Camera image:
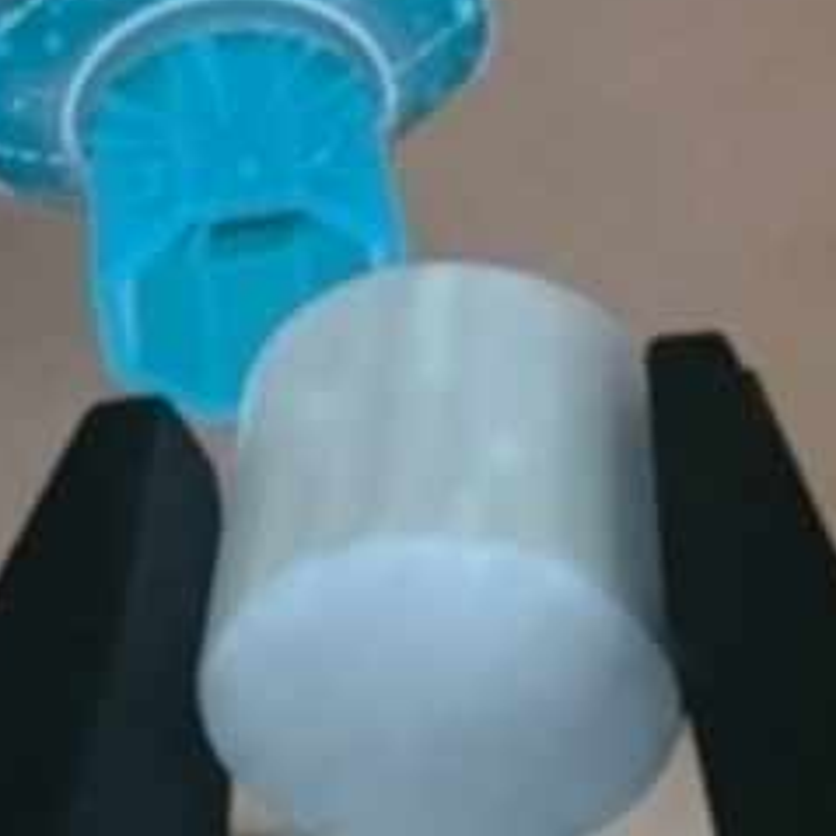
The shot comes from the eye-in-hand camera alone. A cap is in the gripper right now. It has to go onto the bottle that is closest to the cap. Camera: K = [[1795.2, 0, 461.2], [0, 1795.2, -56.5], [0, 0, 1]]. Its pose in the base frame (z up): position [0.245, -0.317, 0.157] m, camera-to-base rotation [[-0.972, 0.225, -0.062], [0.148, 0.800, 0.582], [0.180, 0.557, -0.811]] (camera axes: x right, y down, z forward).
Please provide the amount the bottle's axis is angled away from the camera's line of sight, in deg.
46°
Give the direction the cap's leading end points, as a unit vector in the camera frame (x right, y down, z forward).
[0.04, -0.49, 0.87]
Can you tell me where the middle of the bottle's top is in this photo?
(256, 308)
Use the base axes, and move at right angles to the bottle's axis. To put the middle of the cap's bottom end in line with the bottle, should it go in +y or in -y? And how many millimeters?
-y, 5.0 mm
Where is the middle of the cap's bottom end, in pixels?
(458, 427)
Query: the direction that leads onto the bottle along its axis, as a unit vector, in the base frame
[0.00, 0.00, -1.00]
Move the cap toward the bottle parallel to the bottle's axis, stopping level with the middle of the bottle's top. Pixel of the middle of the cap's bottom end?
(435, 328)
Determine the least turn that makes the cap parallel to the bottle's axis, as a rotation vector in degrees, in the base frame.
[-7, -12, 0]
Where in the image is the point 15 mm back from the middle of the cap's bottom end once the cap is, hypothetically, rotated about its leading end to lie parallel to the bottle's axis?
(515, 675)
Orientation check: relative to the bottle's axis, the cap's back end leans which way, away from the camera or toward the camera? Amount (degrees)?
Toward, 7°
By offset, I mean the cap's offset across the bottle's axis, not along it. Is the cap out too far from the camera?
Yes
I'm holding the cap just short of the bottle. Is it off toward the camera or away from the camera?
It's off away from the camera.
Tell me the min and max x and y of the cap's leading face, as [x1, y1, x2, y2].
[243, 258, 672, 578]
